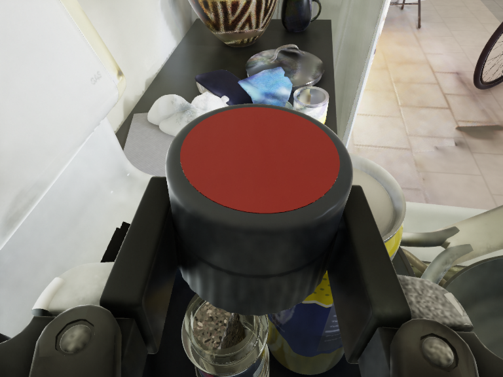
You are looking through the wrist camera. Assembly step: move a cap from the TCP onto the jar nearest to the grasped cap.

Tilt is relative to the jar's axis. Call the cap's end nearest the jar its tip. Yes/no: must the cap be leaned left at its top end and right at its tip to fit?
yes
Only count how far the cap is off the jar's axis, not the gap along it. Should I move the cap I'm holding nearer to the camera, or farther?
I should move it farther.
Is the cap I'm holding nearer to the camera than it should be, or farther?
It's nearer than it should be.
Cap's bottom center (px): (252, 241)
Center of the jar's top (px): (222, 315)
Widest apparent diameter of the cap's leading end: 154 px
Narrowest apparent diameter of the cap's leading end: 130 px
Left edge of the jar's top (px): (184, 322)
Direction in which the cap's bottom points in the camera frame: [-0.05, 0.68, 0.73]
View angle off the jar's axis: 23 degrees
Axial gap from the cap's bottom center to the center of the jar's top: 64 mm
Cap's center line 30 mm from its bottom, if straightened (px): (248, 164)
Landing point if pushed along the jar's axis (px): (257, 326)
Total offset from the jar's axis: 16 mm
